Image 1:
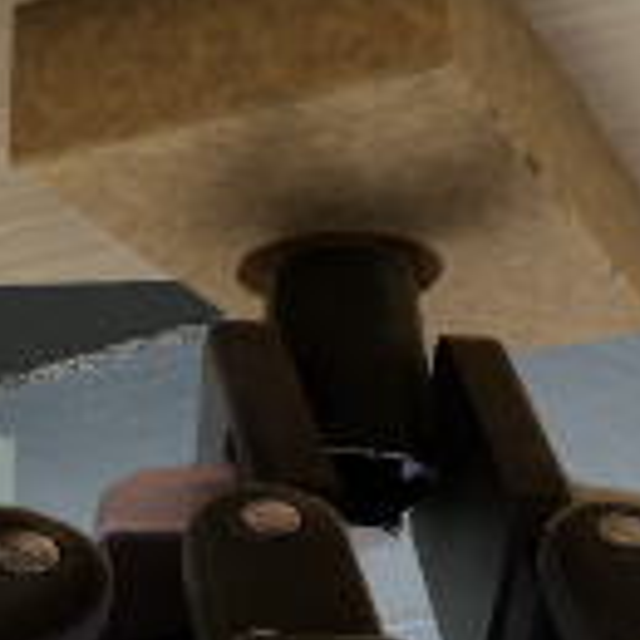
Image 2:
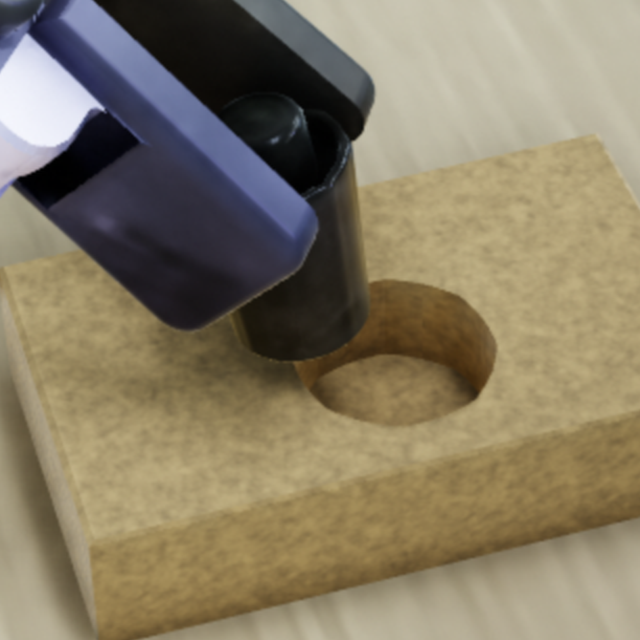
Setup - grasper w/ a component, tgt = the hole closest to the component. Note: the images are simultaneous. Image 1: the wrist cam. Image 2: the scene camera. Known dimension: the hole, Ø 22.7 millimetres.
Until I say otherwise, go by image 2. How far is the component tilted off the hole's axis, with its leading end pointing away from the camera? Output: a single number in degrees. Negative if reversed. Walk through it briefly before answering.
If it were straight, the component would be seen about 45° from end-on
It's seen about 47° from end-on
Its rear end leans 47 - 45 = 2° farther from the camera, so its leading end points closer to the camera
Final answer: -2
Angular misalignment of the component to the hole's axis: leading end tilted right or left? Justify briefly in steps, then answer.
Leading end at (301, 314)
20 mm back along its center line: (270, 179)
If it were straight, that would be at (298, 181)
The difference has a component of 28.4 px left
At about 9.36 px/mm, that's 28.4 / 9.36 = 3.0 mm
Its rear end leans asin(3.0 / 20) = 9° that way, so its leading end points right
Final answer: right
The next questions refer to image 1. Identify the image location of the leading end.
(339, 280)
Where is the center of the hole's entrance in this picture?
(339, 272)
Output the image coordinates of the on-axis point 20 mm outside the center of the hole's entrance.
(344, 448)
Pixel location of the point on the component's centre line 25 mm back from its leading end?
(350, 504)
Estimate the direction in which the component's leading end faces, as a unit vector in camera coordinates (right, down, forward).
[0.03, -0.91, 0.42]
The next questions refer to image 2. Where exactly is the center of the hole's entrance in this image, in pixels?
(394, 351)
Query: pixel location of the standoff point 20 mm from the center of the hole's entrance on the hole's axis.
(395, 221)
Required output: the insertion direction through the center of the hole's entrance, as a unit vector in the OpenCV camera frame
[0.07, 0.71, 0.70]
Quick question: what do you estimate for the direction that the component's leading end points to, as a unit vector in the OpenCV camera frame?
[0.22, 0.72, 0.66]
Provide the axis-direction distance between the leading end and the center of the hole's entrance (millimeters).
5.1 mm
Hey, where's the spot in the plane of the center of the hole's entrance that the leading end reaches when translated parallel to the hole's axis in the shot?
(302, 346)
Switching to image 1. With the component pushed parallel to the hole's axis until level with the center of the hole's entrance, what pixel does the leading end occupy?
(337, 235)
